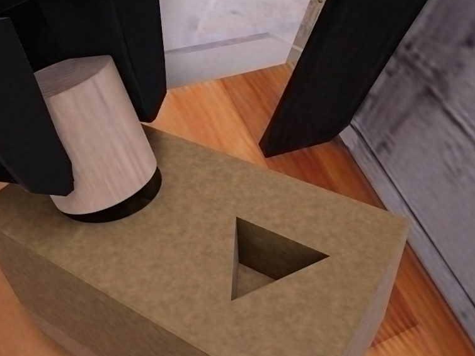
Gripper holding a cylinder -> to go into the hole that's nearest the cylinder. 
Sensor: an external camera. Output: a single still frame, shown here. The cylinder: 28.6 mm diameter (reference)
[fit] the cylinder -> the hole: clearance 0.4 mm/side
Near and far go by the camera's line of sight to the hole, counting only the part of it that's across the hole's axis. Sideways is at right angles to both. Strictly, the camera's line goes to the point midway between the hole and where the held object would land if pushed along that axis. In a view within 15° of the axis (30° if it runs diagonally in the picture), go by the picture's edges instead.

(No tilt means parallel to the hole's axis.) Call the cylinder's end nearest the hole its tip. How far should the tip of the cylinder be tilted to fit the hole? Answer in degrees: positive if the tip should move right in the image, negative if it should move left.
-10°
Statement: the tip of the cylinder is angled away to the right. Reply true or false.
true
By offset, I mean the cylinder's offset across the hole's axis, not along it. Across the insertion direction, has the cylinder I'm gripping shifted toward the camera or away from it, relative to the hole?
It has shifted toward the camera.
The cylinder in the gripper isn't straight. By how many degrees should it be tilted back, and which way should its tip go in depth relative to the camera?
12°, tip away from the camera
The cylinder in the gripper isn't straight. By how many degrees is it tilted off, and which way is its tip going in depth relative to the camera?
12°, tip toward the camera
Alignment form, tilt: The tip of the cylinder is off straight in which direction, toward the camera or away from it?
The tip is off straight by 12° toward the camera.
